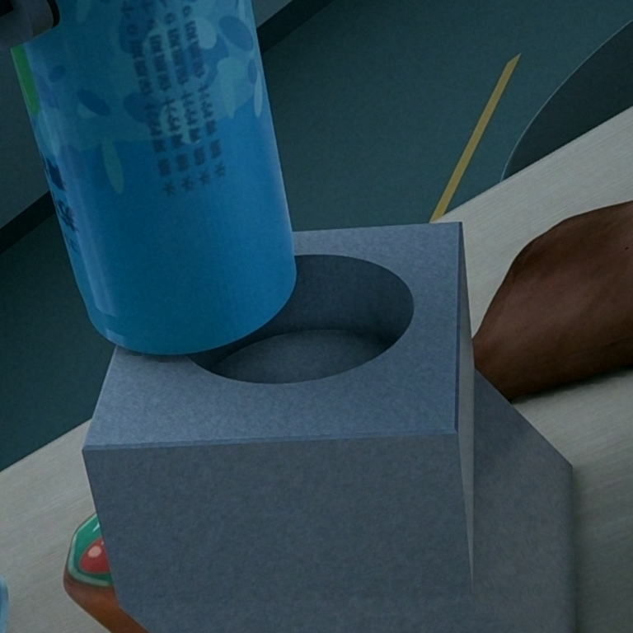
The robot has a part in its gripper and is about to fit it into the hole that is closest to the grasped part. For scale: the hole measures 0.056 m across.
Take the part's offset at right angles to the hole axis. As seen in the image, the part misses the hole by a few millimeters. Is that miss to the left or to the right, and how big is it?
To the left, 23.1 mm
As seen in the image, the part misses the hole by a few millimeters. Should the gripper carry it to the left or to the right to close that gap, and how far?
To the right, 23.1 mm
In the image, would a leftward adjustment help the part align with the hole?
No
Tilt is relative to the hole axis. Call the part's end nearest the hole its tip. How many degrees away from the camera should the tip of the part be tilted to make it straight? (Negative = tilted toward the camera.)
-7°
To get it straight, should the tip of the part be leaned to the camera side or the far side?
Lean it 7° to the camera side.
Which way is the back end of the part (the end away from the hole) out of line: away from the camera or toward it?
Toward it
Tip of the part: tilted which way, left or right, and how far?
2° to the right
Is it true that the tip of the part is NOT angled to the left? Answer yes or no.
yes
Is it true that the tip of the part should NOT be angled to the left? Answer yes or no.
no
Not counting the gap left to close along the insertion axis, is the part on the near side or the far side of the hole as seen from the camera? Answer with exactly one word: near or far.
far
